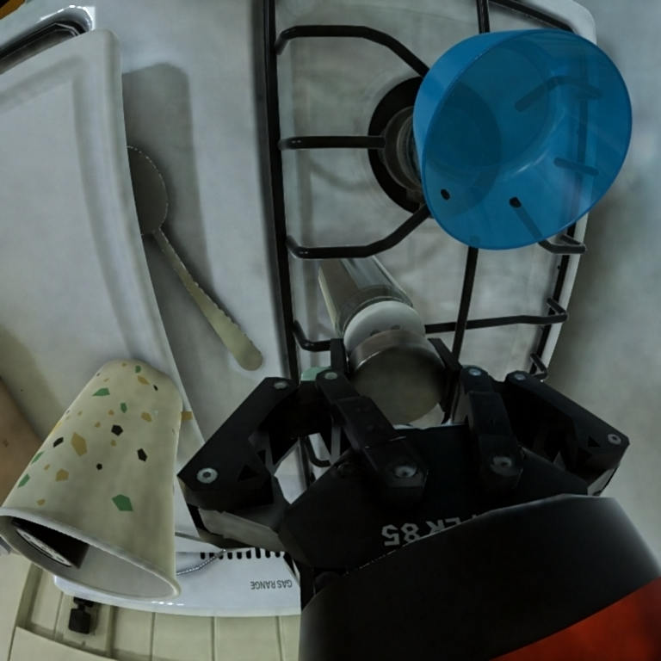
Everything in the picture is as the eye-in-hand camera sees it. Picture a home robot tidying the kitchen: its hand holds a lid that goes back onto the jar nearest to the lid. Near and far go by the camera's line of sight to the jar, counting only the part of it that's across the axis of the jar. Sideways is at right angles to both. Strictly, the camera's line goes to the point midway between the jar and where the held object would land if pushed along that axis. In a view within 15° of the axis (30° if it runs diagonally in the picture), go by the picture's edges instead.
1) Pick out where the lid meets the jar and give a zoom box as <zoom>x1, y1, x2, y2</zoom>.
<zoom>320, 280, 470, 430</zoom>
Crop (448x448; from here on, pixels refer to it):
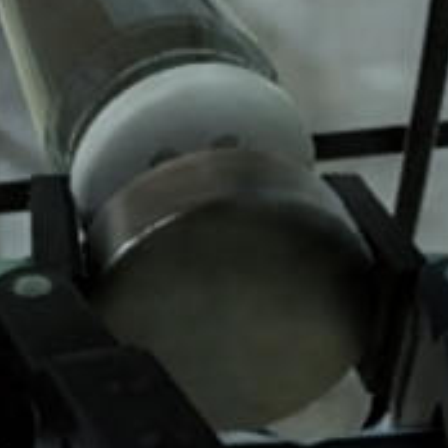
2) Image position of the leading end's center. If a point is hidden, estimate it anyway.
(216, 272)
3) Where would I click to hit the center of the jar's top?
(200, 191)
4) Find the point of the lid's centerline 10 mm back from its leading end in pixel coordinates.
(229, 311)
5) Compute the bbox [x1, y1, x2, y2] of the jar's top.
[77, 80, 316, 290]
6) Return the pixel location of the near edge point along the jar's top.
(152, 95)
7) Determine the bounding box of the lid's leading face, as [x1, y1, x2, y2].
[74, 146, 352, 381]
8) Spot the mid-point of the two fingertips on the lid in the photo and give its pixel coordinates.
(191, 220)
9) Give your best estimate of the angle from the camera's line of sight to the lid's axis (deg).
36°
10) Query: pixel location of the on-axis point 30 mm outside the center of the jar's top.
(263, 312)
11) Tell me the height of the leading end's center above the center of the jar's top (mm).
10 mm
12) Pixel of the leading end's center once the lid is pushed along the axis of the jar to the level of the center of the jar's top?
(197, 234)
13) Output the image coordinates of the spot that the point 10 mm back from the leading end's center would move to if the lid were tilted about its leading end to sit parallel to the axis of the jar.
(236, 314)
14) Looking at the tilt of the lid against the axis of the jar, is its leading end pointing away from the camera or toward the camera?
Away
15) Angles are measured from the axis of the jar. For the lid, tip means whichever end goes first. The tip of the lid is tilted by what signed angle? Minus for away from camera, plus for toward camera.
-6°
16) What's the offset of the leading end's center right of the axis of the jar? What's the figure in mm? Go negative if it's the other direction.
-3
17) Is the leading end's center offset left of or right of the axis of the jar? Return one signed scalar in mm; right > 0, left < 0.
-3
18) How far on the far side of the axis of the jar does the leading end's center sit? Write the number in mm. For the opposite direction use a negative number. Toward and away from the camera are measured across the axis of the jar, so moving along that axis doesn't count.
8
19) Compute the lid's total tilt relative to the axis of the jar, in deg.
7°
